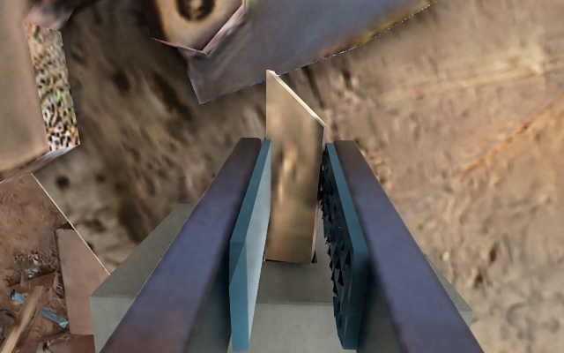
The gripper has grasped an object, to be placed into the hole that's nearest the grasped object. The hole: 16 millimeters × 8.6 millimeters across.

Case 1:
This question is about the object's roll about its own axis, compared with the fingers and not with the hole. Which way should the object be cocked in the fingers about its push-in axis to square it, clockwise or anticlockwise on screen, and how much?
anticlockwise, 11°

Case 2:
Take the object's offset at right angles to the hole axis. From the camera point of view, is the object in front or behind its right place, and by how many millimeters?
In front, 3 mm

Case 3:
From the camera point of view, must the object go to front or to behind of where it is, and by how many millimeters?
To behind, 3 mm

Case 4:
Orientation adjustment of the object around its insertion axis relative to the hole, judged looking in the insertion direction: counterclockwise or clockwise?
counterclockwise

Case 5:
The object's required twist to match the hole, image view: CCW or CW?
CCW

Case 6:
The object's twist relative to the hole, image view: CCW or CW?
CW
